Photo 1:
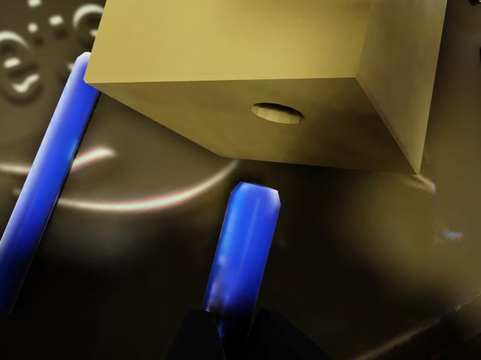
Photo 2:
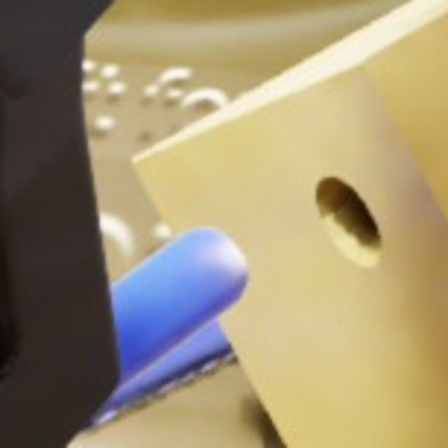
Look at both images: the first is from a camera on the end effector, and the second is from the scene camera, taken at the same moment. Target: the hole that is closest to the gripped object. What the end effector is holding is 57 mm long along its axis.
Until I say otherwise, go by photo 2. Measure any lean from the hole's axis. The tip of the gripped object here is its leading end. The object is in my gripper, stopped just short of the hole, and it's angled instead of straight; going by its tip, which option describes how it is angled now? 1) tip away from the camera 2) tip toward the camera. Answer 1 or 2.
2
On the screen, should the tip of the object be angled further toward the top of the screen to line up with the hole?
No
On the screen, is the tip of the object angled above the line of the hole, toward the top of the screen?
Yes
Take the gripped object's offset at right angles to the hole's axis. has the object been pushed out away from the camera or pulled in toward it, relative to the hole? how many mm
pulled in toward the camera, 1.3 mm
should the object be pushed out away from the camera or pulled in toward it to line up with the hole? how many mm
pushed out away from the camera, 1.3 mm
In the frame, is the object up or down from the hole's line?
It's up from the line in the frame.
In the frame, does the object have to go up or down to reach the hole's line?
It has to go down in the frame.
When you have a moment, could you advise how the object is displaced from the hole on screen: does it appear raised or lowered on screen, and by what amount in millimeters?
Raised, 2.6 mm
